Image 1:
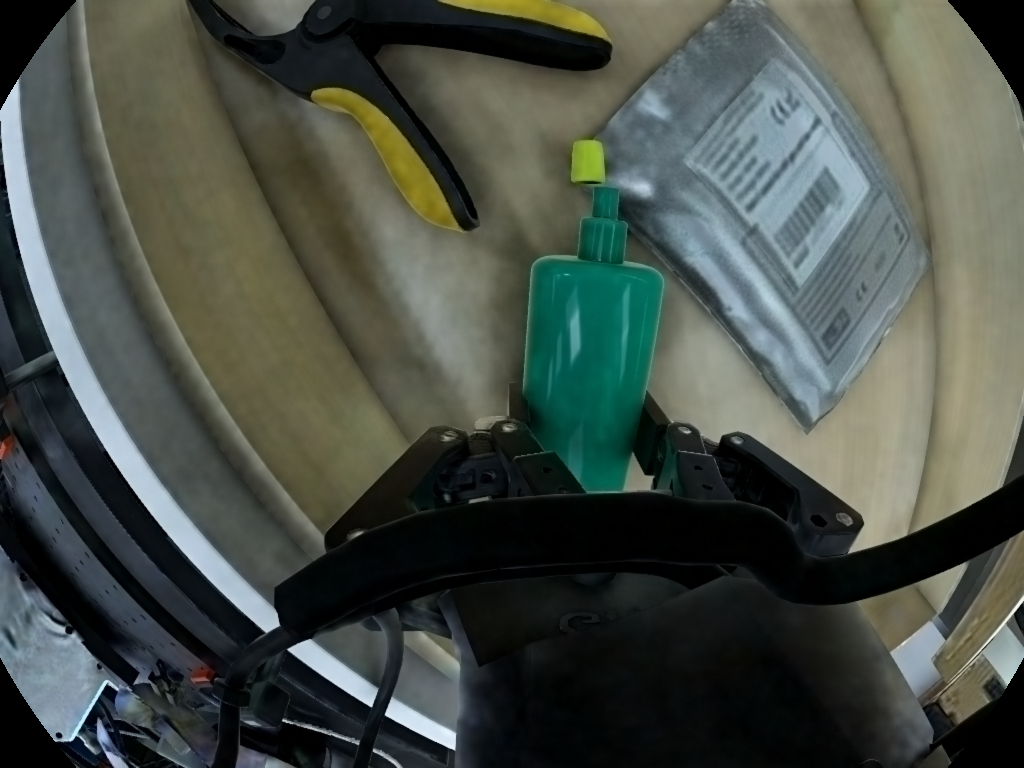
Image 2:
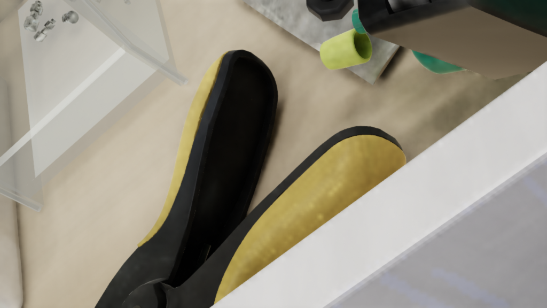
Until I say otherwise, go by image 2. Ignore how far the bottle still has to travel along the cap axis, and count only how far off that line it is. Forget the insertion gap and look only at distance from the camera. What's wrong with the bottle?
Too close to the camera.
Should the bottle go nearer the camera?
No
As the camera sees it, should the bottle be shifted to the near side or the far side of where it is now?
the far side
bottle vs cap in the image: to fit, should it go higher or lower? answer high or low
low
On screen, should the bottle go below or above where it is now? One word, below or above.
below
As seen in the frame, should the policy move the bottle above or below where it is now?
Below
